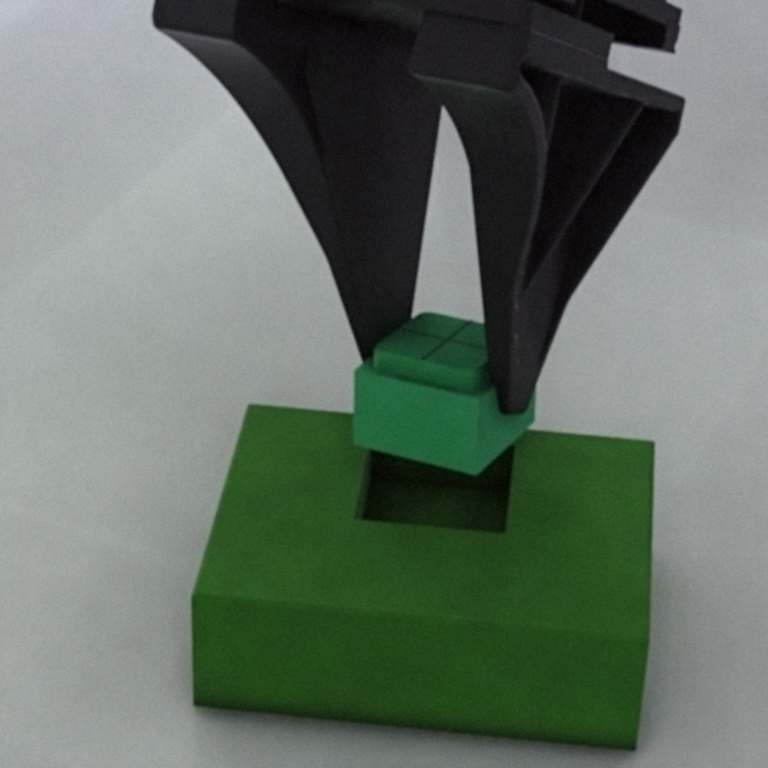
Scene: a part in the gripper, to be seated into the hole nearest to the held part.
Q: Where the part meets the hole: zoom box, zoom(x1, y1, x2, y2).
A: zoom(240, 240, 590, 590)
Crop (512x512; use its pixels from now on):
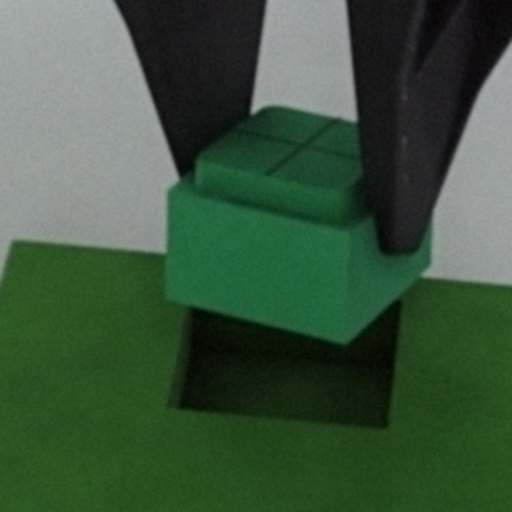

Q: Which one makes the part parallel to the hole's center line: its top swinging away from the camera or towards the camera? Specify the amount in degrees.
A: Towards, 9 deg

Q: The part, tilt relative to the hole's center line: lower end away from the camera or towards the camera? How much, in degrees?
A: Towards, 9 deg

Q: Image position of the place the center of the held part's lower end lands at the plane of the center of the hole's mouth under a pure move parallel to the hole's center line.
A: [296, 341]

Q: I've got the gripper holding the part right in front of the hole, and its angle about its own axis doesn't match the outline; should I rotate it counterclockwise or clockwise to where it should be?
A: Rotate it 22° counterclockwise.

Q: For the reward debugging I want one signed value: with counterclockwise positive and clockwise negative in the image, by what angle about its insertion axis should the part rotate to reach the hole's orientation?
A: 22°

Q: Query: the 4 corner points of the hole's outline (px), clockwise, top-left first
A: [192, 281], [402, 300], [387, 429], [166, 408]

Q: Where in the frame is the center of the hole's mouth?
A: [287, 353]

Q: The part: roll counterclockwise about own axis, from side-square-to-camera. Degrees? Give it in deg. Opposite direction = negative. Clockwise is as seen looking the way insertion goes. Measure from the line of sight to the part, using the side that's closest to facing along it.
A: -26

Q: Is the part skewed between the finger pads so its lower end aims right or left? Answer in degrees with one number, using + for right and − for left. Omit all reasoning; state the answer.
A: 0

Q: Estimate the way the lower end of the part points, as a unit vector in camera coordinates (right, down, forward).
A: [-0.01, 0.91, 0.43]

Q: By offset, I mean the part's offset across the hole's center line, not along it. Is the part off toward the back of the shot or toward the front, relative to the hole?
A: Toward the back

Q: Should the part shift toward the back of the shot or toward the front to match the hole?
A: Toward the front

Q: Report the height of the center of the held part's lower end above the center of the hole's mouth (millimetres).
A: 11.7 mm

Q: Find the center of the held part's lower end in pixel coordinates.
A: [299, 282]

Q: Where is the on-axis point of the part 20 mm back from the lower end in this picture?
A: [303, 168]

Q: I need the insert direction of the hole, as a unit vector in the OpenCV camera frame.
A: [-0.03, 0.83, 0.56]

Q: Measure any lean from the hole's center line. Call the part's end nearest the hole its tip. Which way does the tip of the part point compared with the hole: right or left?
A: Right
